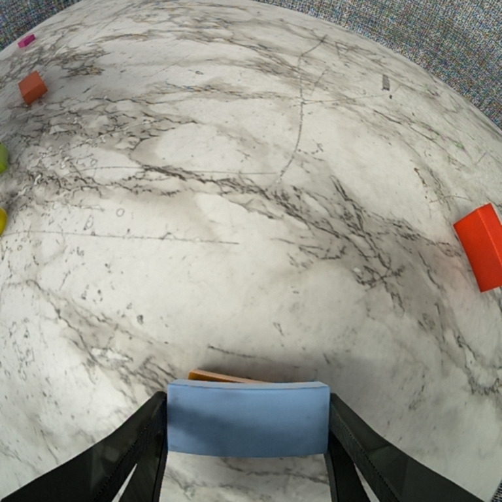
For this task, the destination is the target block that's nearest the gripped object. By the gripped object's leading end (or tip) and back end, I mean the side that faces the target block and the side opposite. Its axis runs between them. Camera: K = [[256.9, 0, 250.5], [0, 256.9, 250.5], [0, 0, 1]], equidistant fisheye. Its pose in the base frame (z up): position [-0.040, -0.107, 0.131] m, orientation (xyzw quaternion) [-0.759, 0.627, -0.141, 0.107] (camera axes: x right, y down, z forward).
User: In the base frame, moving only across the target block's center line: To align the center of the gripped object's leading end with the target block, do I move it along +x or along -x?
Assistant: -x

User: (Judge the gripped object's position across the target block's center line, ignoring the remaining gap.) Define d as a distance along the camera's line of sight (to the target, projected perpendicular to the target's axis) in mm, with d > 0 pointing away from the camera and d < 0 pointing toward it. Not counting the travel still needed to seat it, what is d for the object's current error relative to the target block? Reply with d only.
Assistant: -2

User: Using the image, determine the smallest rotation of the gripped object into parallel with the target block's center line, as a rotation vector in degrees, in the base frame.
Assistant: [4, 0, 0]

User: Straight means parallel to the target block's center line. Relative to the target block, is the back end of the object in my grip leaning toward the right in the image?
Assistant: No

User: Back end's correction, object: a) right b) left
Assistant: a

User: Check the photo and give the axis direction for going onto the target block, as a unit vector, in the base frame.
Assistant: [0.00, 0.00, -1.00]

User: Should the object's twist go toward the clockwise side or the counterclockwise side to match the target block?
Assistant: clockwise

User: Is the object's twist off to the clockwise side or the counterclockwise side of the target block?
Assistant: counterclockwise

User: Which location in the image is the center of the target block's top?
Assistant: (247, 413)

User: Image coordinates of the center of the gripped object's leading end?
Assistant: (248, 414)

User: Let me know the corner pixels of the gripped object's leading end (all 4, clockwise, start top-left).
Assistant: (177, 378), (320, 381), (317, 441), (177, 439)

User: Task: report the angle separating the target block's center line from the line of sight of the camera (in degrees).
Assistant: 17°

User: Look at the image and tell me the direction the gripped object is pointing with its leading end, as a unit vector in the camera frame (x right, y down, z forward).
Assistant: [-0.01, 0.35, 0.94]

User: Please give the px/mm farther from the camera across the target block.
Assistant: 2.0

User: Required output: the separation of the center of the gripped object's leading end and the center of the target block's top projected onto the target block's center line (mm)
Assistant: 8 mm

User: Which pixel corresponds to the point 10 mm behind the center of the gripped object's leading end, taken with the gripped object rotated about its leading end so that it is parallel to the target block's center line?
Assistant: (249, 422)

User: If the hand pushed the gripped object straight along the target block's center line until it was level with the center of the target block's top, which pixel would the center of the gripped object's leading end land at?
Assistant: (246, 410)

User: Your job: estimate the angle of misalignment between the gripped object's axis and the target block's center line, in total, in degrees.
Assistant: 4°

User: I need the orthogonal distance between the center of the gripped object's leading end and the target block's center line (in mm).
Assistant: 2 mm
